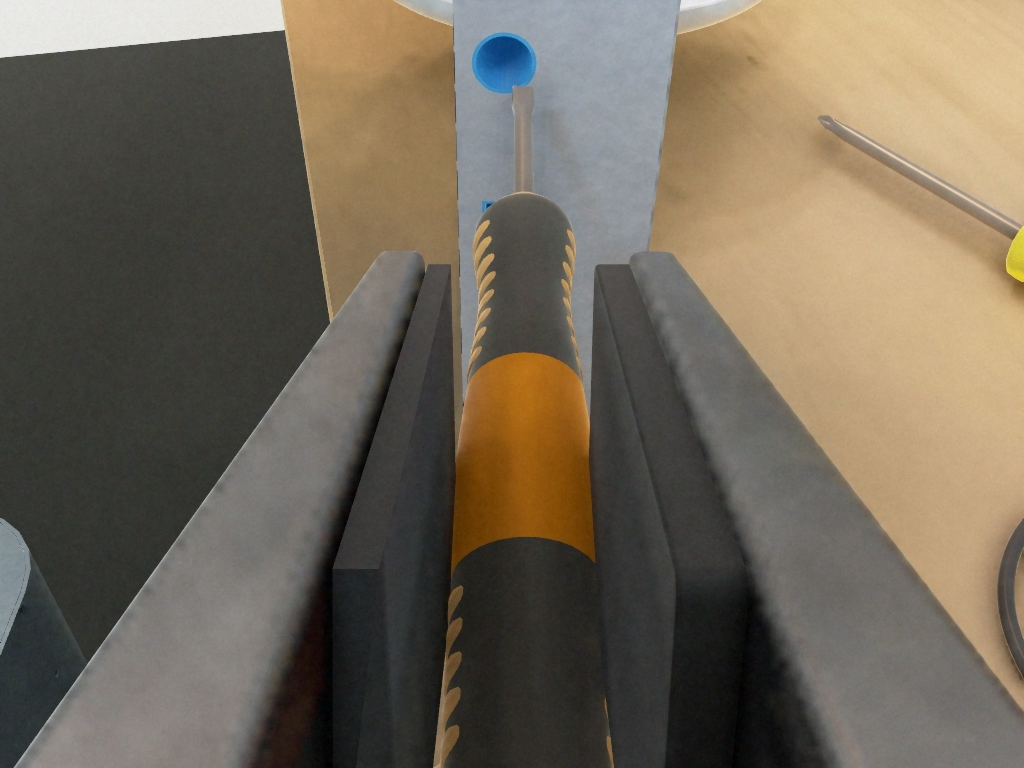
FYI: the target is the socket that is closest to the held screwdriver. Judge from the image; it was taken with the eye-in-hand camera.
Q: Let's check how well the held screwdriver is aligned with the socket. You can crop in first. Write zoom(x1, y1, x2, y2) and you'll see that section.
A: zoom(410, 0, 650, 240)
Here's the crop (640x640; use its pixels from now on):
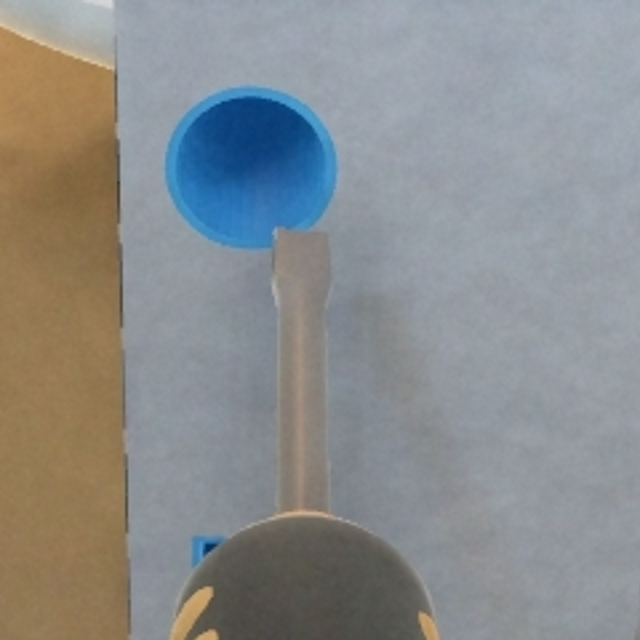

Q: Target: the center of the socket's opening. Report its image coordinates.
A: [251, 169]

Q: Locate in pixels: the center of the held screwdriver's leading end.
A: [301, 235]

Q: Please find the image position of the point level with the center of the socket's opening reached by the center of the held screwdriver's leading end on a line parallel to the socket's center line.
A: [302, 129]

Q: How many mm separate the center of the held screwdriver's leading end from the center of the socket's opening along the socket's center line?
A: 14 mm

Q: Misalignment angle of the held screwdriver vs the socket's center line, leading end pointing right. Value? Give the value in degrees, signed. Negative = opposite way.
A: -1

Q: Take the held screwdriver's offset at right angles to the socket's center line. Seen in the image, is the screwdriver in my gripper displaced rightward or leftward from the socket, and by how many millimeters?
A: Rightward, 3 mm

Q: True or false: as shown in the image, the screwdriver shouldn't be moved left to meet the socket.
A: False

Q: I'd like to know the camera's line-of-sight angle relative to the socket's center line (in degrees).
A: 26 deg

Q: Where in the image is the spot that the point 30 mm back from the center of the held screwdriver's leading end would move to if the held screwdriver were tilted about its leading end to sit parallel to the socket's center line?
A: [299, 508]

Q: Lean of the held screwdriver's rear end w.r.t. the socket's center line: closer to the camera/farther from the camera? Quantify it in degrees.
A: closer, 1 deg

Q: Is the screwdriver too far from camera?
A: No

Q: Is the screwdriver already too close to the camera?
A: Yes
